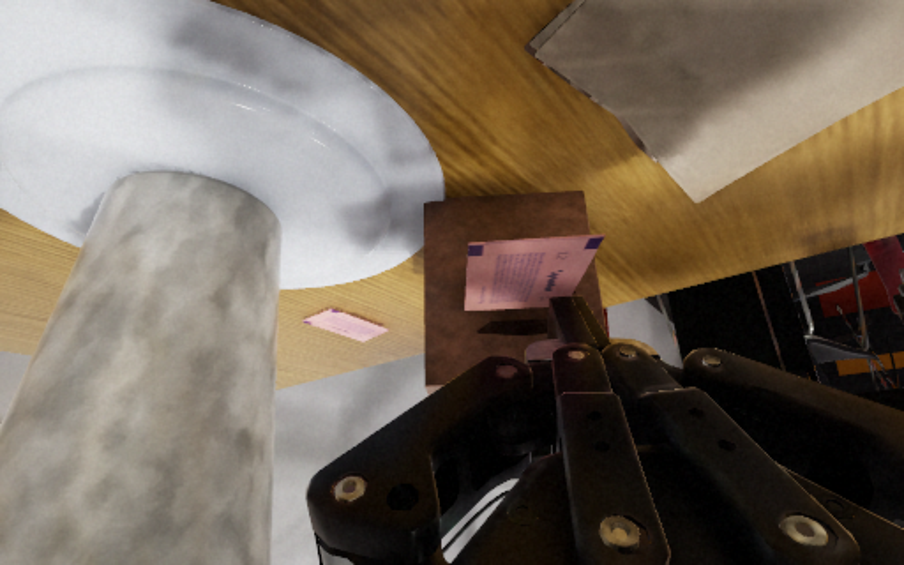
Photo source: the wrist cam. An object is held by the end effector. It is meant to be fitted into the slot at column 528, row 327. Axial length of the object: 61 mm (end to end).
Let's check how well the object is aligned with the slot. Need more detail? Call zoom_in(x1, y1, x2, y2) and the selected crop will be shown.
zoom_in(360, 130, 620, 390)
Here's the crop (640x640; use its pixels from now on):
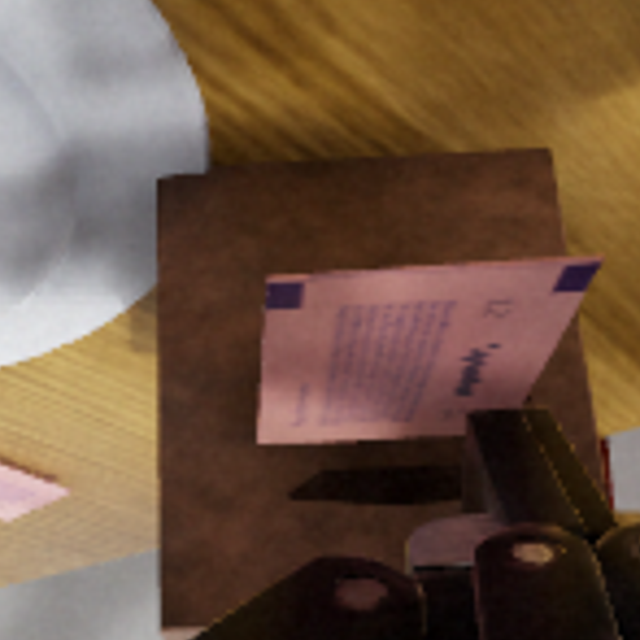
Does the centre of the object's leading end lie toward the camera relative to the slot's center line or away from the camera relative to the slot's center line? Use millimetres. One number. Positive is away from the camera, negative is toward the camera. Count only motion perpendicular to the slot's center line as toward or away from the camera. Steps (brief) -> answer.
Leading end at (381, 438), slot at (415, 485)
Gap along the axis ≈ 14.4 mm
Pushed straight in, it lands at (375, 472)
Its miss has a component of 3.9 px away from the camera
Scale that way ≈ 6.16 px/mm
Offset = 3.9 / 6.16 = 0.6 mm
=> 0.6
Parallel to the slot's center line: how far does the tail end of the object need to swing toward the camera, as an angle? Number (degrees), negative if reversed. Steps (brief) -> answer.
If it were straight, the object would be seen about 22° from end-on
It's seen about 16° from end-on
Its tail end leans 22 - 16 = 6° toward the camera, so its leading end points away from the camera
=> -6
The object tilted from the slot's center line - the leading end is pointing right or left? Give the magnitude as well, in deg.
left, 3°
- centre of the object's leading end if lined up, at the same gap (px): (423, 452)
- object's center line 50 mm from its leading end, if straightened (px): (412, 266)
